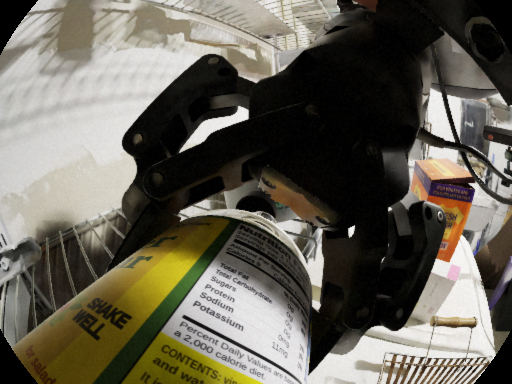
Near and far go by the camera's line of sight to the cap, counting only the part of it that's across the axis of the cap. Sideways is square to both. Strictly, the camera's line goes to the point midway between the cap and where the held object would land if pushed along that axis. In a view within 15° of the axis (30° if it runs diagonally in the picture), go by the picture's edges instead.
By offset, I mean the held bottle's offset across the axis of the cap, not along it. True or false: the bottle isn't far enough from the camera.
False
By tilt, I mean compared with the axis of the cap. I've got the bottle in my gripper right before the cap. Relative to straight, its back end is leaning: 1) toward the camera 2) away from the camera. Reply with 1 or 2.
1
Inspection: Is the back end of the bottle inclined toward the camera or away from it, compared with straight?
The back end is inclined 7° toward the camera.
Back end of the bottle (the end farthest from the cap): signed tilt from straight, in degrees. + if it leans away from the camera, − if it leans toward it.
-7°
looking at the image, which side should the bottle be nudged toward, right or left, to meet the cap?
left
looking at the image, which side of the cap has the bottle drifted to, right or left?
right
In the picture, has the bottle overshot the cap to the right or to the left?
It has overshot to the right.
